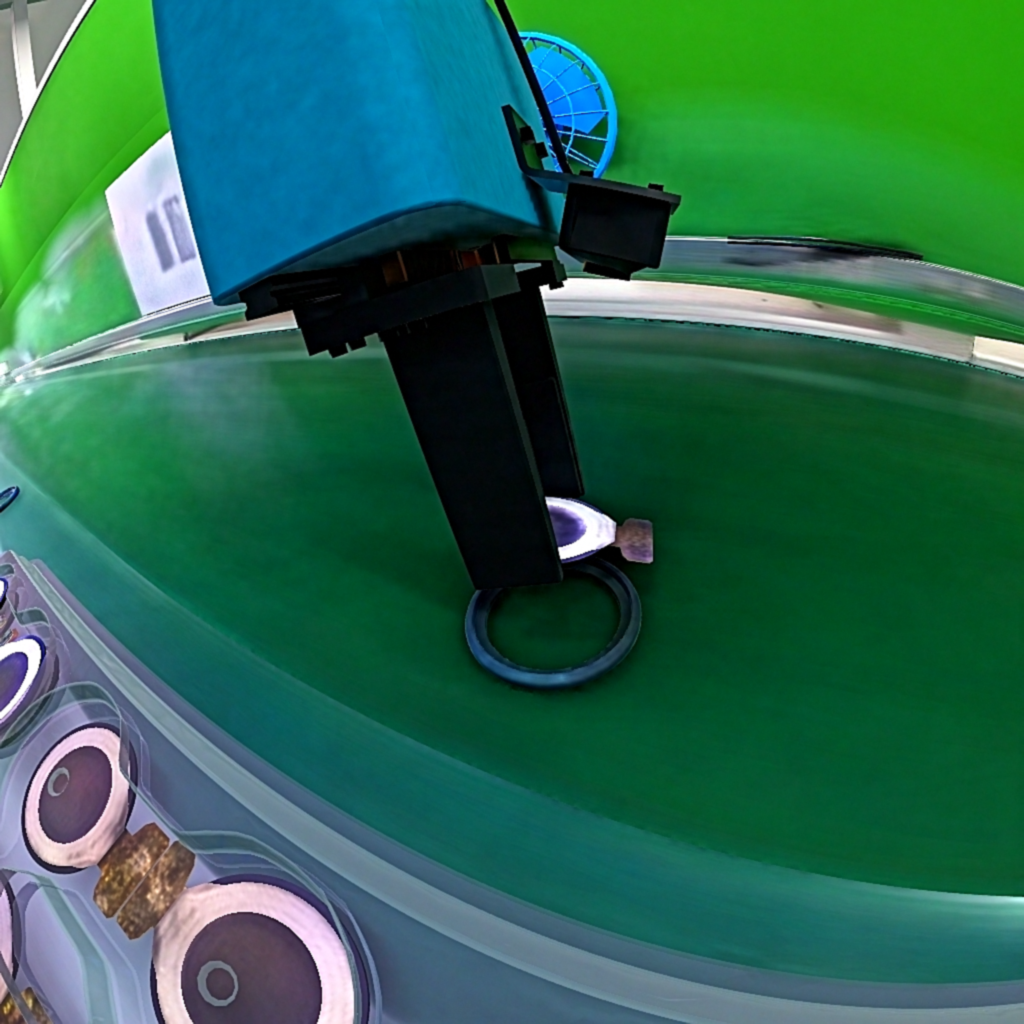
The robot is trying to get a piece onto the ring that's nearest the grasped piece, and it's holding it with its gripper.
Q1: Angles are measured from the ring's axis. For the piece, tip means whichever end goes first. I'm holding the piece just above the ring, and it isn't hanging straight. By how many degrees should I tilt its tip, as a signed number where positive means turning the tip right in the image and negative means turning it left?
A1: 8°

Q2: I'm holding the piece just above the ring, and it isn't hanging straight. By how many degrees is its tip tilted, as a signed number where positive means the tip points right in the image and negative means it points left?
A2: -8°

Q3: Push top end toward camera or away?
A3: toward

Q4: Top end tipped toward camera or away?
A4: away

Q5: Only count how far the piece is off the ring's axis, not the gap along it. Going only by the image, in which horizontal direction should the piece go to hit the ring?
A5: Leftward

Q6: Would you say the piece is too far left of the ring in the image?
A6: No

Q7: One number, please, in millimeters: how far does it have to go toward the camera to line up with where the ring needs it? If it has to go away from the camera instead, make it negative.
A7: +21.8 mm

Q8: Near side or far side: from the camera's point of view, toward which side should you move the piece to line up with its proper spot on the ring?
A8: Near side

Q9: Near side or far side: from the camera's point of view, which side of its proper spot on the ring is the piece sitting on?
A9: Far side
